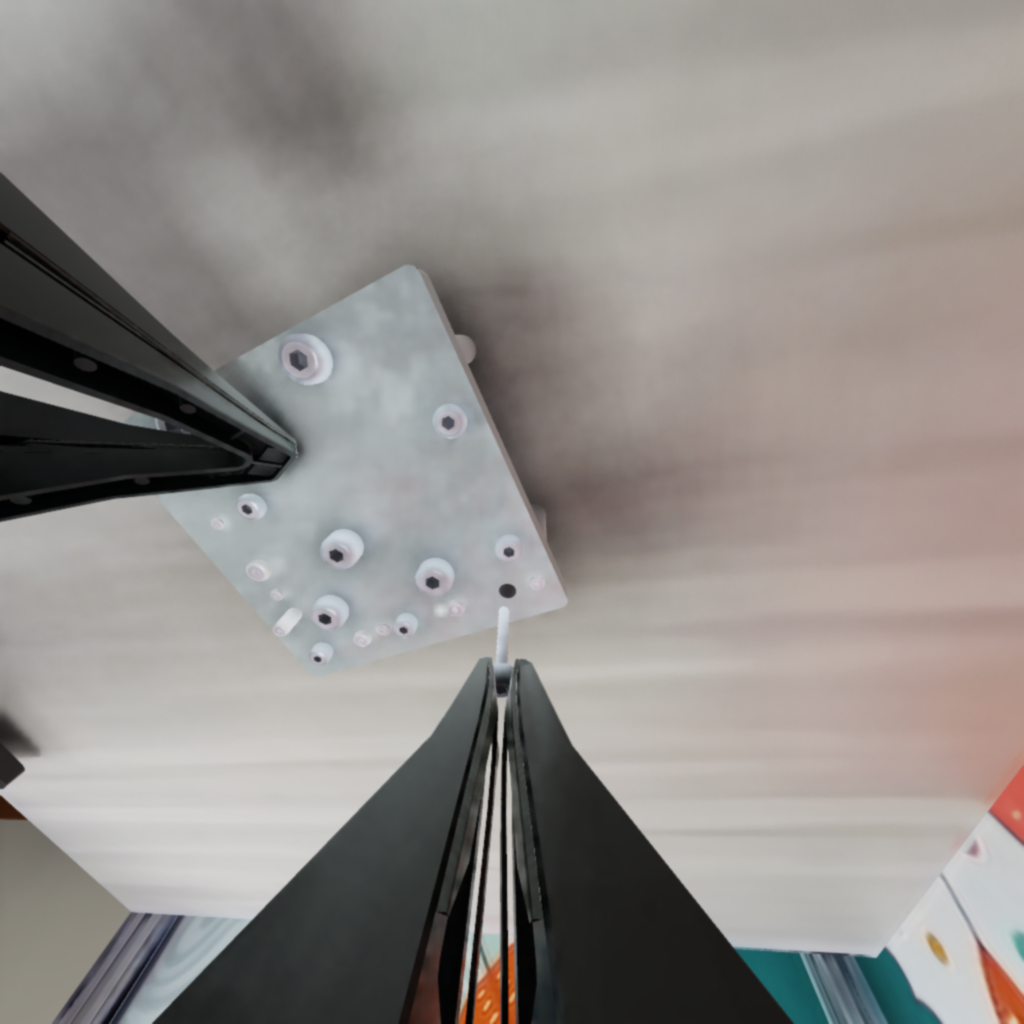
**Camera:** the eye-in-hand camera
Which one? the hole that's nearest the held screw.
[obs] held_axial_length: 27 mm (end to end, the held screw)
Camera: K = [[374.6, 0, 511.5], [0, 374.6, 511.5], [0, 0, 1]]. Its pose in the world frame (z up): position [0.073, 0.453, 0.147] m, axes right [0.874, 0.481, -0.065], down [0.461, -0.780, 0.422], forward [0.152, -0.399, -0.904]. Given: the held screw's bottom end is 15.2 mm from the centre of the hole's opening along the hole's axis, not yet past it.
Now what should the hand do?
Tilt the held screw's tail end 3° left and 5° toward the camera, pivoting on its leading end. Shift the held screw 0.4 cm away from the camera. Then push it straight in.
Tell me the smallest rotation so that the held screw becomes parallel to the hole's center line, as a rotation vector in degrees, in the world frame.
[-3, -5, 0]
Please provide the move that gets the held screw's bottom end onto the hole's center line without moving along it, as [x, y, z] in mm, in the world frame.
[2.0, -3.8, 0.0]
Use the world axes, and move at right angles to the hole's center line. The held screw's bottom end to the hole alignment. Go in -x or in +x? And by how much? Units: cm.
+x, 0.2 cm
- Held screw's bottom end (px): (504, 609)
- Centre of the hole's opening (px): (507, 591)
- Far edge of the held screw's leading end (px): (503, 613)
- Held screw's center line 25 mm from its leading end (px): (500, 681)
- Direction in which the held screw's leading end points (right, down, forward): [0.01, -0.50, 0.87]
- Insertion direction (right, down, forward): [0.07, -0.42, 0.90]
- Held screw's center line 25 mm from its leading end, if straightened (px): (495, 675)
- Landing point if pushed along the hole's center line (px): (507, 580)
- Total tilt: 6°
